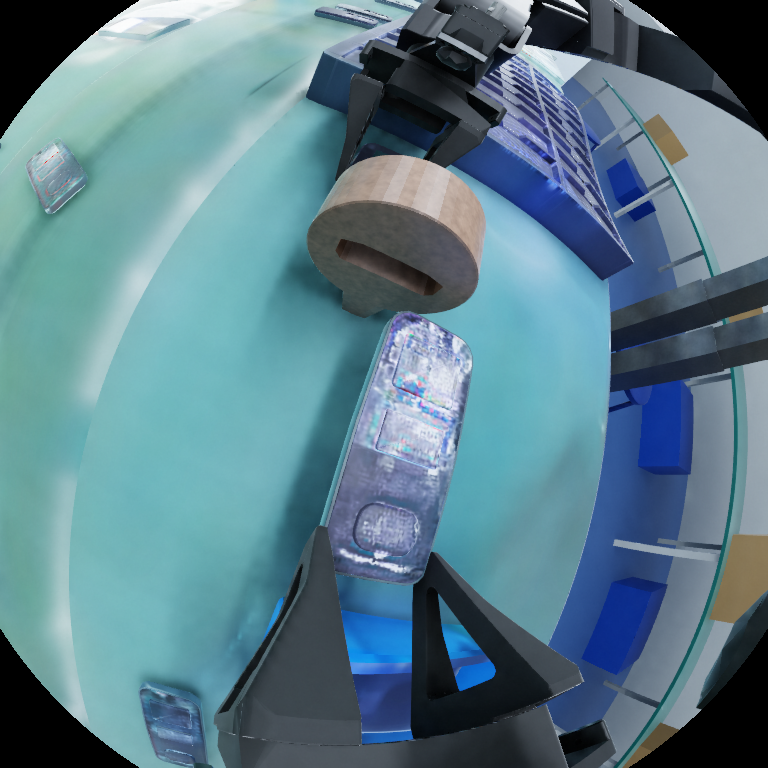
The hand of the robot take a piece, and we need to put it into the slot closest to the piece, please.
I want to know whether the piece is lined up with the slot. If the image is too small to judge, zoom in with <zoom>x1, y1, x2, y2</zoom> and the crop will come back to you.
<zoom>170, 150, 620, 600</zoom>
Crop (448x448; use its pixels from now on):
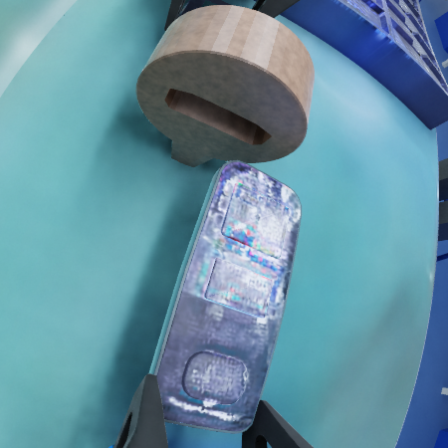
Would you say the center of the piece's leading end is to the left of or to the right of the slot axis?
right
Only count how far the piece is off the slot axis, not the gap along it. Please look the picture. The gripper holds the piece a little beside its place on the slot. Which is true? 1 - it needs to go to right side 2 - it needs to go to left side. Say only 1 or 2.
2
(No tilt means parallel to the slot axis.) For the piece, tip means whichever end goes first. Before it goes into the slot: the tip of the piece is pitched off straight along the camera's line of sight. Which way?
Away from the lens
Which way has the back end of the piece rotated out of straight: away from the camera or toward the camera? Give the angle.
Toward the camera, 7°
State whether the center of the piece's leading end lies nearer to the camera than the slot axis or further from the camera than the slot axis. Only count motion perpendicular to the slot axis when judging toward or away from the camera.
further
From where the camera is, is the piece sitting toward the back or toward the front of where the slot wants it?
back
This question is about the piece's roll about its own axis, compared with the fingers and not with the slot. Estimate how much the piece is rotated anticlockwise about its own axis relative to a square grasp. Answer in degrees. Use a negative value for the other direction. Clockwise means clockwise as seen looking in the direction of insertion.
0
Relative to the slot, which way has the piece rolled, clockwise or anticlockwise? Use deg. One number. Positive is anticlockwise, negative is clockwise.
0
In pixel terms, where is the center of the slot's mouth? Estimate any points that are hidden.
[218, 118]
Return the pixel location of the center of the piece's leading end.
[263, 177]
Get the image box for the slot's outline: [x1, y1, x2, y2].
[164, 88, 270, 144]
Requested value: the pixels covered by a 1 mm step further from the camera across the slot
1.2
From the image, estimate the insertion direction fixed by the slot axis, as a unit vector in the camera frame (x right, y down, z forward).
[0.27, -0.93, 0.25]
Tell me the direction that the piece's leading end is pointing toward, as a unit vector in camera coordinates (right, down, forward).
[0.27, -0.89, 0.38]
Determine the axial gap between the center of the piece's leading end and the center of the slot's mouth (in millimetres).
15 mm
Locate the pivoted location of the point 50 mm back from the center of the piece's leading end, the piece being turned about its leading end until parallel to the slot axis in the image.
[237, 276]
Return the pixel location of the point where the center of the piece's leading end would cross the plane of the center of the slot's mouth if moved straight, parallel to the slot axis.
[269, 151]
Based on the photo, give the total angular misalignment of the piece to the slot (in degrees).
7°
